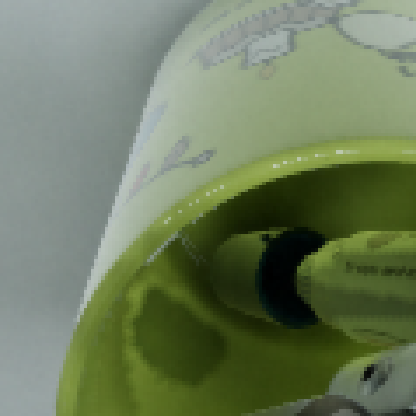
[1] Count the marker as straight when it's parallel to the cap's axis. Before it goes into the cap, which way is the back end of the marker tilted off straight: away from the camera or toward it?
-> The back end is tilted 4.8° away from the camera.
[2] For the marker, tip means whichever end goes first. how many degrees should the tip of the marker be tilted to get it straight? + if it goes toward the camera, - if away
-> -4.8°
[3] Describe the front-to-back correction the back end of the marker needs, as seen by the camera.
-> Leaning toward the camera
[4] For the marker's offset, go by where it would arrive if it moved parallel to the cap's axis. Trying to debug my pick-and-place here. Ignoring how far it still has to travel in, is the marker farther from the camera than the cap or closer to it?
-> Closer
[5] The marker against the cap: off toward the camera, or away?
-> toward the camera
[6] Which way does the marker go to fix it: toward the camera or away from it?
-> Away from the camera, 2.8 mm.
